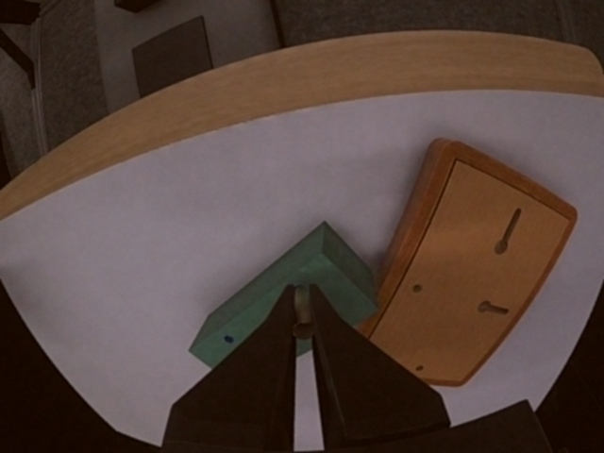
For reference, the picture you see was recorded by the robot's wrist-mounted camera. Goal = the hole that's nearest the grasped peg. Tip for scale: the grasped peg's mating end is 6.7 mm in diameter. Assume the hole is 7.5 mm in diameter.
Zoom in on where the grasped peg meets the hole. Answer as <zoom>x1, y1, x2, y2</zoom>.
<zoom>250, 260, 350, 360</zoom>
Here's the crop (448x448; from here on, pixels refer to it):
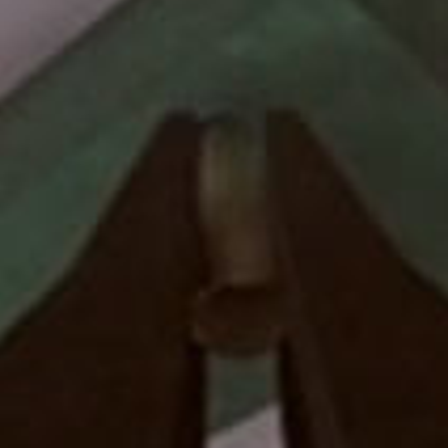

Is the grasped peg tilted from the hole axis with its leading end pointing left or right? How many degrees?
5° left

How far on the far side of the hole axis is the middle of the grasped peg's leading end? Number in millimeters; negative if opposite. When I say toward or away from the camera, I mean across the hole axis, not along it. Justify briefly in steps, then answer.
Leading end at (227, 138), hole at (223, 142)
Gap along the axis ≈ 1.7 mm
Pushed straight in, it lands at (229, 129)
Its miss has a component of 13.2 px toward the camera
Scale that way ≈ 7.25 px/mm
Offset = 13.2 / 7.25 = 1.8 mm
Final answer: -1.8

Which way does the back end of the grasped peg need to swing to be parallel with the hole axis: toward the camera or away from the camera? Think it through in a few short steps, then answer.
If it were straight, the grasped peg would be seen about 36° from end-on
It's seen about 21° from end-on
Its back end leans 36 - 21 = 15° toward the camera, so its leading end points away from the camera
Final answer: away

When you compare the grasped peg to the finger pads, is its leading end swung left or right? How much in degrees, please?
1° left
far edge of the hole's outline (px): (218, 168)
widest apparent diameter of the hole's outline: 67 px
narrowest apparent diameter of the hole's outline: 53 px
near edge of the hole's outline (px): (228, 115)
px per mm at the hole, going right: 9.0
